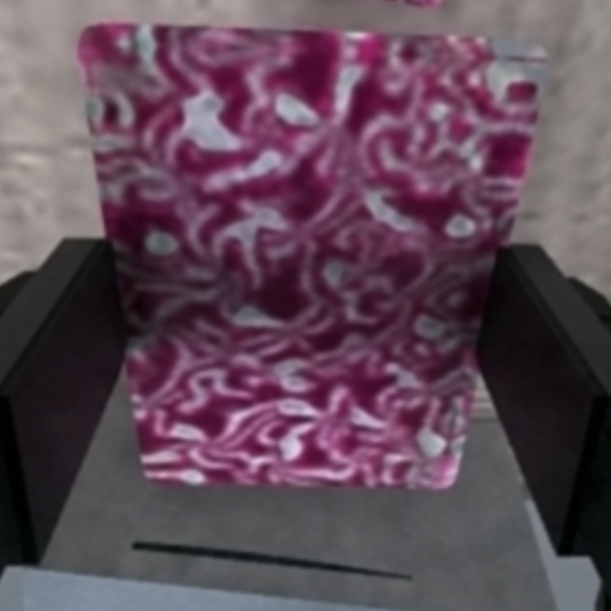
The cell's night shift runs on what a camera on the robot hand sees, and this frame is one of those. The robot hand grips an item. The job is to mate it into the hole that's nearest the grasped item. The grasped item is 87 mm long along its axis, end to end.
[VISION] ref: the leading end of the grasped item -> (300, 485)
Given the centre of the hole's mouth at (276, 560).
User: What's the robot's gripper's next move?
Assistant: Tilt the item's back end 10° right and 3° to the far side, pivoting on its leading end. Then guide it straight in.
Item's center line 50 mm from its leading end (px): (308, 276)
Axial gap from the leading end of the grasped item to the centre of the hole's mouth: 24.9 mm
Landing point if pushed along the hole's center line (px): (276, 558)
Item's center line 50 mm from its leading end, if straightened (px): (368, 283)
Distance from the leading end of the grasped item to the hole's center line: 0.3 mm
